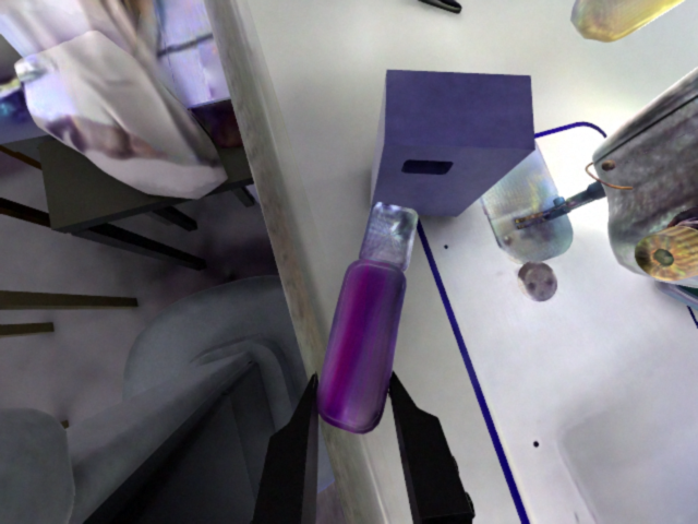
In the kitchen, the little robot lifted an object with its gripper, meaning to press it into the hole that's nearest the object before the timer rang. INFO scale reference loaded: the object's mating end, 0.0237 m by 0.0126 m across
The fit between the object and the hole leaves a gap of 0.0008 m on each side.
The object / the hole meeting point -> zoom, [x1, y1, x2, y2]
[230, 100, 530, 400]
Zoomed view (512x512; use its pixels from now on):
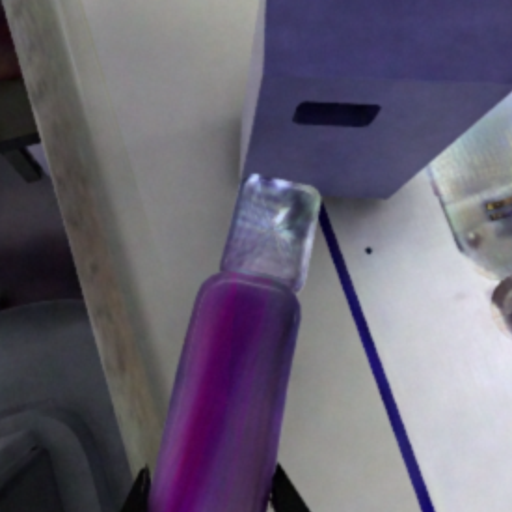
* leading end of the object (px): (280, 186)
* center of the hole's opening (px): (335, 114)
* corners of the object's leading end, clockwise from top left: (246, 168), (321, 184), (313, 202), (243, 187)
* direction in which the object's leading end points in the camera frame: [0.23, -0.94, 0.26]
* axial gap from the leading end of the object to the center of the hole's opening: 26 mm
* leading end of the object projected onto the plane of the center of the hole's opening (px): (283, 103)
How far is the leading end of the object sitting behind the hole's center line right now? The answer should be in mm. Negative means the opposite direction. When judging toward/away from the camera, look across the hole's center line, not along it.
-9
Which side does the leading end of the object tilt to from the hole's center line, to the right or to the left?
right
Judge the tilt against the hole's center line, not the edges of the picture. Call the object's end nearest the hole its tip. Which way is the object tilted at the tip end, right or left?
Right
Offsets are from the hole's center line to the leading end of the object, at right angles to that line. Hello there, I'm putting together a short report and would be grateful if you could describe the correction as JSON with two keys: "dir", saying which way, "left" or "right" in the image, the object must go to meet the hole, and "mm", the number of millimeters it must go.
{"dir": "right", "mm": 16}
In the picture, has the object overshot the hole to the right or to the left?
It has overshot to the left.
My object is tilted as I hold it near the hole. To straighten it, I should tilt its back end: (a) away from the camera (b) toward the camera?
a
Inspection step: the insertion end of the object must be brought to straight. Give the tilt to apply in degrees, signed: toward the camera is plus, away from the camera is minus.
8.1°
